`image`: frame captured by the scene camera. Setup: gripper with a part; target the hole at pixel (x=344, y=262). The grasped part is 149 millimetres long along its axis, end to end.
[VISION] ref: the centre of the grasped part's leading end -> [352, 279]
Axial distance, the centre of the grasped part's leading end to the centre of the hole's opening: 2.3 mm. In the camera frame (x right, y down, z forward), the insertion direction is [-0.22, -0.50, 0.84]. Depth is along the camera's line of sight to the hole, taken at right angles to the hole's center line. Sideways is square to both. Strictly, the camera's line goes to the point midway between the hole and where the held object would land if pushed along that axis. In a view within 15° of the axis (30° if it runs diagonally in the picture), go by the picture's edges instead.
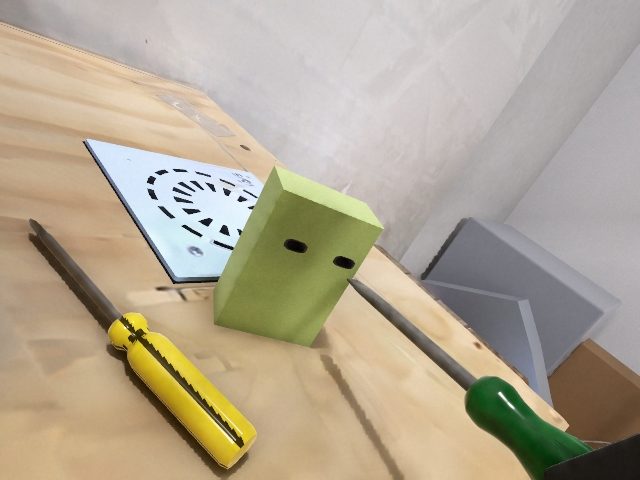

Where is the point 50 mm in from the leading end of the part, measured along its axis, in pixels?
[421, 343]

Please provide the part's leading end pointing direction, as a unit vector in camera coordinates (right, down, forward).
[-0.50, -0.44, 0.75]

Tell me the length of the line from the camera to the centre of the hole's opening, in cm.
20.7 cm

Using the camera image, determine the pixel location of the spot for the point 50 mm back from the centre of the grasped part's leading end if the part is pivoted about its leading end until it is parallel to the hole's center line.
[388, 354]

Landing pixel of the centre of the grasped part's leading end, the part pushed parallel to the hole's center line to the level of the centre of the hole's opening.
[350, 277]

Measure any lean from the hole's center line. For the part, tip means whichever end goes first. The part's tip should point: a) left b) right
b

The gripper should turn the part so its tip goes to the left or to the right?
So the tip goes to the right.

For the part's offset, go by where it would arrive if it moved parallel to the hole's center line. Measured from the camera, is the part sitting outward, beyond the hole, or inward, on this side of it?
Outward

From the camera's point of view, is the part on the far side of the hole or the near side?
The far side
